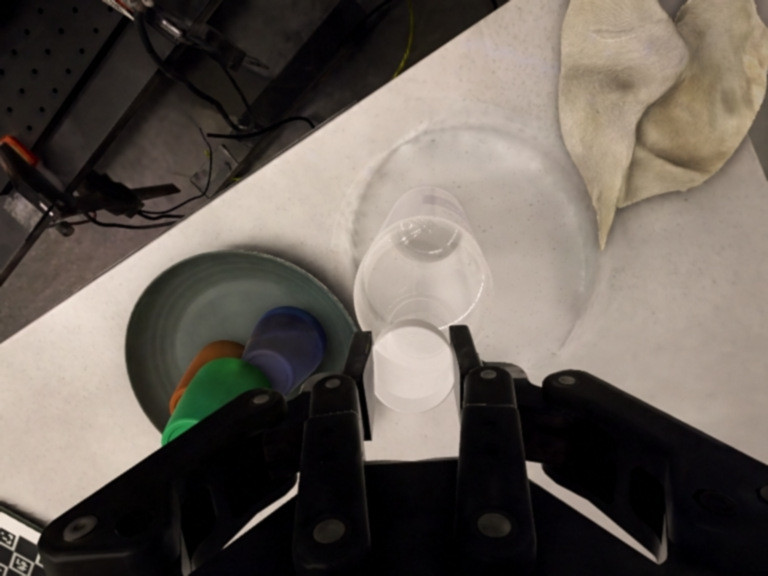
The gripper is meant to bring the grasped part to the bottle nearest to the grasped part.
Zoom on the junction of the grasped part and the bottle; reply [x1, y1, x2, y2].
[360, 280, 520, 440]
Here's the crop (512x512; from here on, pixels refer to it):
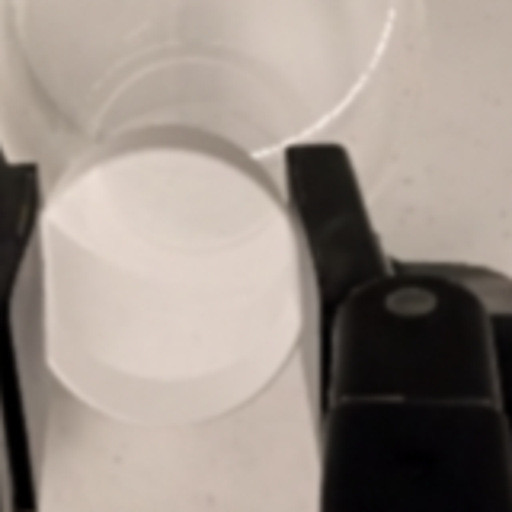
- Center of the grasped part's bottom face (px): (166, 252)
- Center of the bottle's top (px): (194, 165)
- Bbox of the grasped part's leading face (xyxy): [38, 125, 295, 378]
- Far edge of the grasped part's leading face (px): (157, 379)
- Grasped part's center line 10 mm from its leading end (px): (166, 272)
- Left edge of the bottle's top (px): (68, 155)
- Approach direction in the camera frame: [0.09, -0.29, 0.95]
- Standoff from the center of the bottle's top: 26.9 mm
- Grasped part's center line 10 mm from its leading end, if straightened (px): (162, 292)
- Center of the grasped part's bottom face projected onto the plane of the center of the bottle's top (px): (174, 164)
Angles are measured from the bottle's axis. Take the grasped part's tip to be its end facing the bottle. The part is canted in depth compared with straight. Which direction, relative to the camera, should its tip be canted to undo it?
Toward the camera
